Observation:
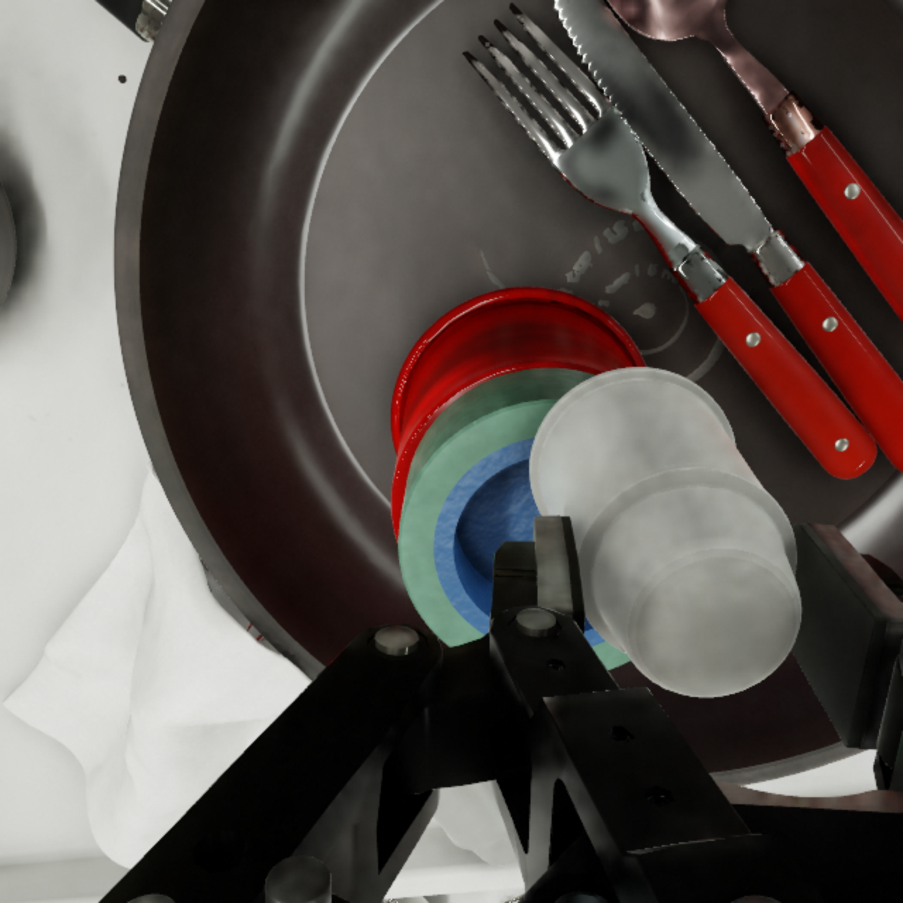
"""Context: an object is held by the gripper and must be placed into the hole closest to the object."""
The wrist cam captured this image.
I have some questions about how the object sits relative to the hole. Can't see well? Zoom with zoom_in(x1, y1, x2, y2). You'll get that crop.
zoom_in(320, 280, 870, 830)
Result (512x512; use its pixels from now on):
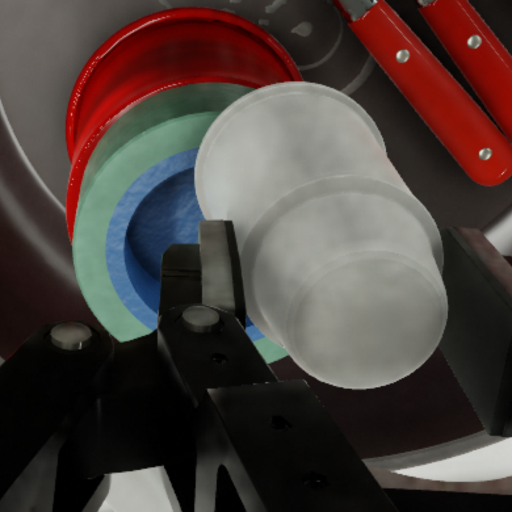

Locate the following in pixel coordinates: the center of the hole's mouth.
(217, 251)

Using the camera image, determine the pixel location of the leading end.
(289, 173)

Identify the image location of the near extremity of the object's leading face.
(263, 86)

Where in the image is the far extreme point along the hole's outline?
(243, 328)

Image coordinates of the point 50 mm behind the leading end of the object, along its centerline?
(338, 268)

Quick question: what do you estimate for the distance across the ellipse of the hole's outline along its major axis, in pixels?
188 px

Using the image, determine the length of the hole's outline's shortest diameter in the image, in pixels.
167 px

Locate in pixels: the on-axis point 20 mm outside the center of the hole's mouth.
(225, 289)

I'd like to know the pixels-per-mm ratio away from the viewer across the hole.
3.5

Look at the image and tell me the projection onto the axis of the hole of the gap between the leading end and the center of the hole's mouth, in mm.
1 mm

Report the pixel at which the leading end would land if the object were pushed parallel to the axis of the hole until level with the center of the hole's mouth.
(288, 171)

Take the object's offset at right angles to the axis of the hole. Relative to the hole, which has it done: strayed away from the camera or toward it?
toward

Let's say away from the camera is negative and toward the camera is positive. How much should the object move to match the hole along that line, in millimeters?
-15 mm

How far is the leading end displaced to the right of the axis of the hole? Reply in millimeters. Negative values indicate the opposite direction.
+23

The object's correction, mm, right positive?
-23 mm

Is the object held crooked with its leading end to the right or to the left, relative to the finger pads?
Left
